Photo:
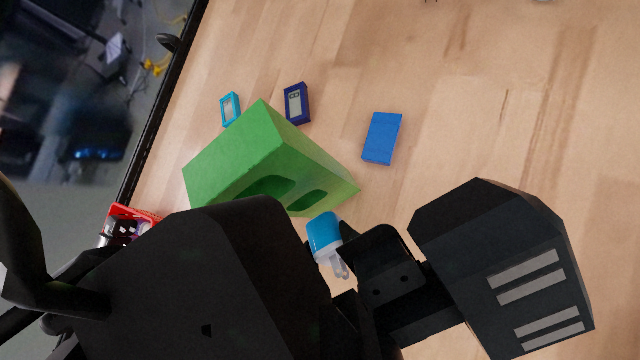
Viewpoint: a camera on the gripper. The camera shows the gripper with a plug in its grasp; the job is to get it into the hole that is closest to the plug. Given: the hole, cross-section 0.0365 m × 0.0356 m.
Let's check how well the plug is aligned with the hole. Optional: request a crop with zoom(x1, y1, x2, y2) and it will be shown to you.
zoom(230, 160, 380, 310)
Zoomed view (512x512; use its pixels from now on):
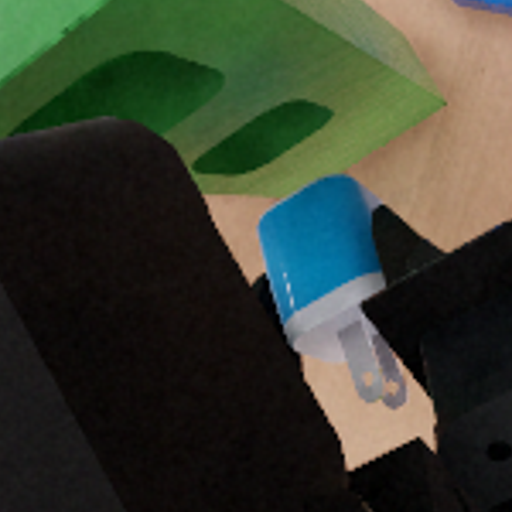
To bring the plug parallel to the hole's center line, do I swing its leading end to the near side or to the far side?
Near side
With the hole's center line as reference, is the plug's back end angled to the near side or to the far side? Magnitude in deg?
Near side, 20°
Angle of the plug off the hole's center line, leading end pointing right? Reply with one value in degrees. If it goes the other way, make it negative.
7
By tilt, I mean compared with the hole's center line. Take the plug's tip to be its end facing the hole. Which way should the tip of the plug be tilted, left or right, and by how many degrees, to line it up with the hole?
Left, 7 degrees
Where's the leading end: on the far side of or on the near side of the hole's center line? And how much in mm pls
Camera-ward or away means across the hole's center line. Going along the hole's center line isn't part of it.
Can't tell exactly from this view: probably between 5 mm to the far side and 18 mm to the far side. A closer look or another angle would help.
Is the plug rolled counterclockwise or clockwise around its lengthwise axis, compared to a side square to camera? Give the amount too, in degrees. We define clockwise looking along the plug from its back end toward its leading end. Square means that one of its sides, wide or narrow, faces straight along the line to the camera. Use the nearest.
Counterclockwise, 21°
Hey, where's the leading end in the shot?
[318, 209]
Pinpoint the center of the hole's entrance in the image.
[265, 140]
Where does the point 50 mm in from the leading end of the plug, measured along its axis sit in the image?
[386, 399]
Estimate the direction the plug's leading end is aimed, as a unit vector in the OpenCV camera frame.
[-0.29, -0.69, 0.67]
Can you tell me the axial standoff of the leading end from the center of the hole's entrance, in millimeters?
22 mm
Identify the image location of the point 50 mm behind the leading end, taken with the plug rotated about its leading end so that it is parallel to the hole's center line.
[413, 395]
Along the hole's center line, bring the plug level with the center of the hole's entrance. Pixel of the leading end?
[283, 140]
